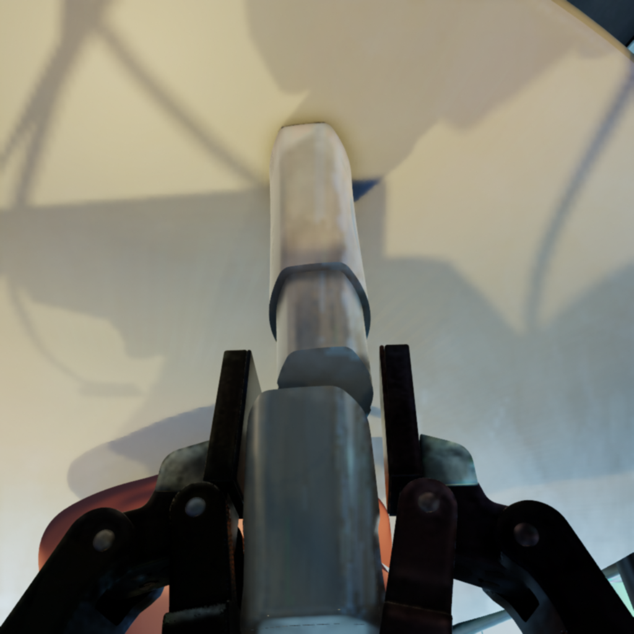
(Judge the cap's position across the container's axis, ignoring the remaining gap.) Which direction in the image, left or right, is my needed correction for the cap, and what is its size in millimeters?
Right, 4.3 mm
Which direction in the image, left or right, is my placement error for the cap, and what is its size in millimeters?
Left, 4.3 mm
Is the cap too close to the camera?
Yes.
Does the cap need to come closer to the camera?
No.
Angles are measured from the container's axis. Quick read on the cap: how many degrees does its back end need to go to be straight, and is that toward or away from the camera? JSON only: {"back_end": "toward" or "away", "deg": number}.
{"back_end": "toward", "deg": 6}
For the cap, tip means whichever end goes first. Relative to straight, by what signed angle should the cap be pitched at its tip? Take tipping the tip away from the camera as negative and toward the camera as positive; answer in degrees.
-6°
